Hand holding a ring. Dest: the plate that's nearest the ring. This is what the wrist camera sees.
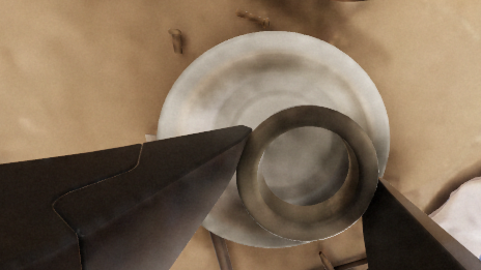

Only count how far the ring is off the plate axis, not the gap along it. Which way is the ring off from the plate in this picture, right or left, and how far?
Right, 9.6 mm
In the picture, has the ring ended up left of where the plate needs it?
No
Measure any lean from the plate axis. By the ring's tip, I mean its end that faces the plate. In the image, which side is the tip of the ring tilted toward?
Right
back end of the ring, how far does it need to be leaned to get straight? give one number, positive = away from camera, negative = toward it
+7°
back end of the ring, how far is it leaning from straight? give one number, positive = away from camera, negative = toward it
-7°
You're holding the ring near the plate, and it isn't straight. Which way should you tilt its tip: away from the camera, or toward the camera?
toward
